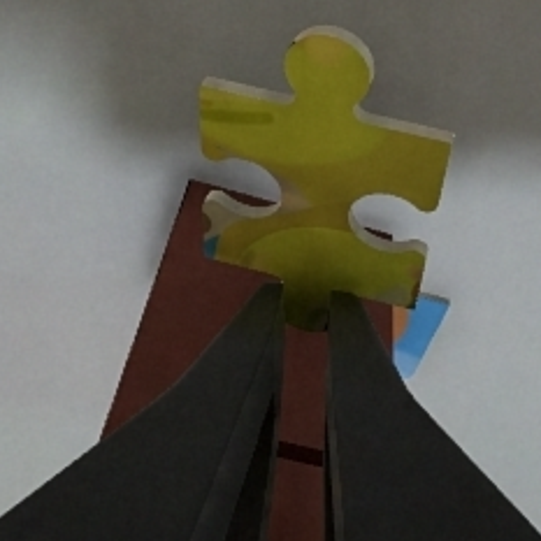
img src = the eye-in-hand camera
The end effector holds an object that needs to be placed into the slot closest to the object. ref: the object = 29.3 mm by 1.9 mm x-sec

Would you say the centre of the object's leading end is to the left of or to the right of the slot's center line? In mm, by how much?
Left, 1.5 mm

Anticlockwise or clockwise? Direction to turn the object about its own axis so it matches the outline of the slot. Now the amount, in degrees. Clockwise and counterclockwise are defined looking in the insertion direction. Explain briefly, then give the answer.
Across its leading end, its midline runs from [282, 319] to [329, 331]
Matched to the slot, that would run from [281, 322] to [329, 327]
So it's rolled about 10° clockwise
So: Anticlockwise, 10 deg

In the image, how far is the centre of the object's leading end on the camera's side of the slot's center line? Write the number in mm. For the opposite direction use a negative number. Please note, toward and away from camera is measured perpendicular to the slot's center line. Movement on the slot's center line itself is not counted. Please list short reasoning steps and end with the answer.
Leading end at [305, 325], slot at [265, 445]
Gap along the axis ≈ 33.3 mm
Pushed straight in, it lands at [248, 462]
Its miss has a component of 22.3 px nearer to the camera
Scale that way ≈ 5.34 px/mm
Offset = 22.3 / 5.34 = 4.2 mm
So: 4.2

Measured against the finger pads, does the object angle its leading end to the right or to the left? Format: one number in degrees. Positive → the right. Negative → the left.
-3

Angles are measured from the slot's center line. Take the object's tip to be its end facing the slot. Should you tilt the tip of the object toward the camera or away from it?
toward

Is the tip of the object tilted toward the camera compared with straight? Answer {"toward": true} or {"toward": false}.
{"toward": false}

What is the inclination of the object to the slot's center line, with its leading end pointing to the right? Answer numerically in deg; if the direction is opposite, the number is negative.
11

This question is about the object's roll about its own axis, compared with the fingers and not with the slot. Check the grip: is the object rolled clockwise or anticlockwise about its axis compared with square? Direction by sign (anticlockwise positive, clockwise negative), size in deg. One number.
-13
